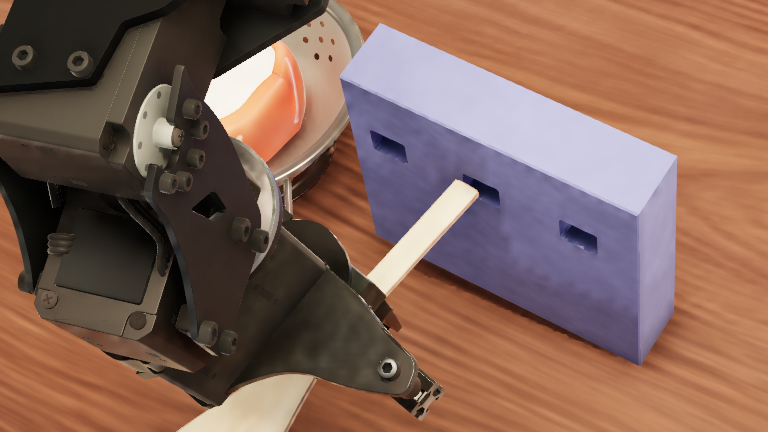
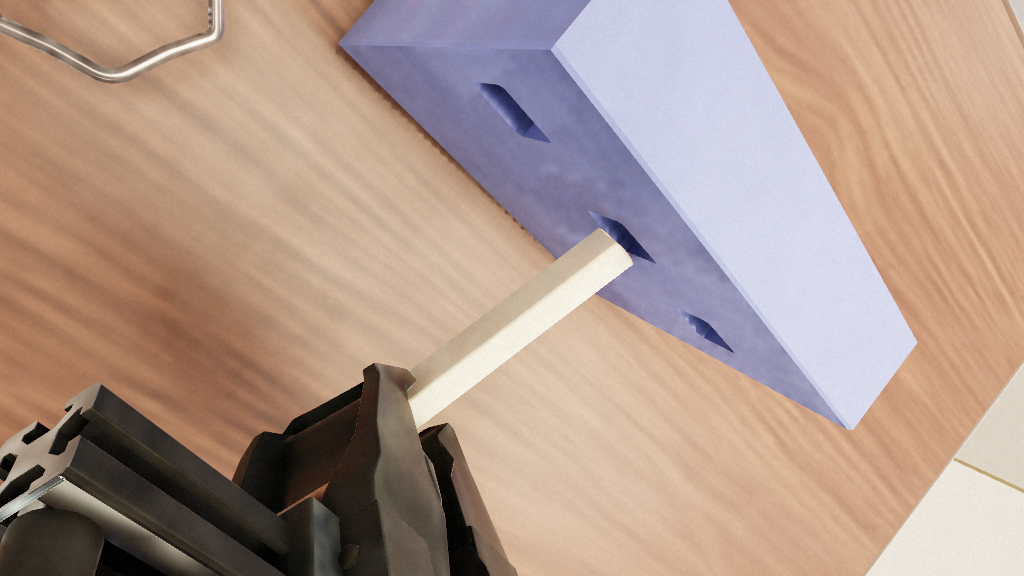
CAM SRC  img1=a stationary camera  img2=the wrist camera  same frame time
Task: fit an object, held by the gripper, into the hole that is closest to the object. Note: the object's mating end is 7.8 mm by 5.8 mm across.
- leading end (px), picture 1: (469, 186)
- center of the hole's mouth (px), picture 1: (481, 191)
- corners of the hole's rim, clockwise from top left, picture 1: (461, 172), (498, 190), (501, 209), (464, 192)
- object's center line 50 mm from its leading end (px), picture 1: (355, 312)
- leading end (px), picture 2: (619, 243)
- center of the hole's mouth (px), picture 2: (621, 237)
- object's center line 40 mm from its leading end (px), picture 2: (438, 386)
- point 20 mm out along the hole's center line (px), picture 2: (553, 323)
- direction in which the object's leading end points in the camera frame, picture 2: [0.79, -0.62, 0.06]
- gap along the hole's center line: 2.1 mm
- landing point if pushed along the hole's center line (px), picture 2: (627, 233)
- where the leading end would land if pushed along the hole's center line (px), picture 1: (473, 180)
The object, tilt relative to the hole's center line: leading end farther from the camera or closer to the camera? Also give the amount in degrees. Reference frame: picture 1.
closer, 11°
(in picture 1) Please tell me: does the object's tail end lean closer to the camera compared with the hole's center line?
no
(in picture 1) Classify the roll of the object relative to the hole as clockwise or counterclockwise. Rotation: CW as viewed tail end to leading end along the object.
clockwise
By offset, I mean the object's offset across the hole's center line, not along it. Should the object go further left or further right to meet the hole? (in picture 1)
right
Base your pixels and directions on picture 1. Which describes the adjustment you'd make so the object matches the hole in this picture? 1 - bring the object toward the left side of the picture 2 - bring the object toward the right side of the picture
2
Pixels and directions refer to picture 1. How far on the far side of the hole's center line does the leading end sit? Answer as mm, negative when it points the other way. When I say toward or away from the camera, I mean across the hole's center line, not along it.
-2.6
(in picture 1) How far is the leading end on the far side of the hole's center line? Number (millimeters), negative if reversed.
-2.6
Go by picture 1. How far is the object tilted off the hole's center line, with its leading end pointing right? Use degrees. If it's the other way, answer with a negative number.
+6
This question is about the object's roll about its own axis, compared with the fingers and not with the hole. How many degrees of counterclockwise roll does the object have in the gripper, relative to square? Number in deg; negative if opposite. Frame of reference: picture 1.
-14
